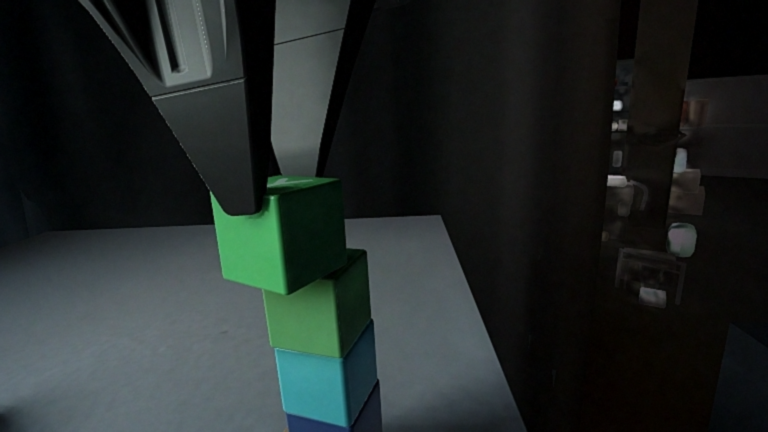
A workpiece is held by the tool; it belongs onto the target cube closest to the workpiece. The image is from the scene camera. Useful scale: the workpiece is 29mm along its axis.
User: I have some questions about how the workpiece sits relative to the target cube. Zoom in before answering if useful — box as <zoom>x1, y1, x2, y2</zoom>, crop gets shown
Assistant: <zoom>100, 100, 400, 400</zoom>
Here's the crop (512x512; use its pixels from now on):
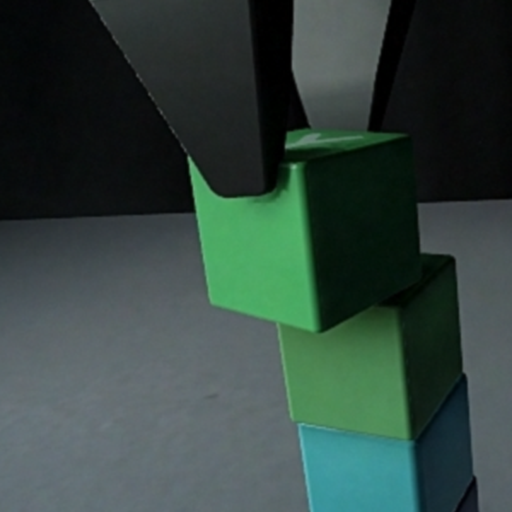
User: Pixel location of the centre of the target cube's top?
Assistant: (368, 273)
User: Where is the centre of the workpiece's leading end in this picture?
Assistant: (320, 292)
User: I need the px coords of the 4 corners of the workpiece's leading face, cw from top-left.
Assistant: (206, 306), (319, 258), (426, 279), (320, 337)
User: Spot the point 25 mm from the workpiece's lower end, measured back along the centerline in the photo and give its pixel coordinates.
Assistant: (306, 165)
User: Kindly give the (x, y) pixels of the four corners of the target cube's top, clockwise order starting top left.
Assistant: (268, 295), (343, 245), (458, 253), (402, 308)
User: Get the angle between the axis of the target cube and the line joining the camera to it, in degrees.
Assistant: 69 degrees
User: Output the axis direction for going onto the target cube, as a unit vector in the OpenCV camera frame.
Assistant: [0.05, 0.96, 0.27]
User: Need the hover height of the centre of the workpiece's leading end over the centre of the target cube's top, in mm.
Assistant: 1.4 mm
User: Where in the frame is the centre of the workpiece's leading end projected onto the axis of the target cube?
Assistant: (368, 266)
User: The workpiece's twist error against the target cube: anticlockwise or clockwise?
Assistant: The twist error is clockwise.
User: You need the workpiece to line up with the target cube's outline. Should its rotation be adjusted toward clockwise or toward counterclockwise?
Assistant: It should be adjusted toward counterclockwise.
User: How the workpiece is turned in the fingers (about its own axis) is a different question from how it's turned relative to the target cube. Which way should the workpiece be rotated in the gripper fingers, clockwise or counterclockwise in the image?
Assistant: Counterclockwise
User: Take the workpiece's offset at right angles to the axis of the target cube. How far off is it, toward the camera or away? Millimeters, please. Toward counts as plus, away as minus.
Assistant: +10.6 mm
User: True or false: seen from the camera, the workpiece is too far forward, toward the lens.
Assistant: True
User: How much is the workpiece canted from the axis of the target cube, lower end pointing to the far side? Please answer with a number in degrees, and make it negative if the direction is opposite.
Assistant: -1
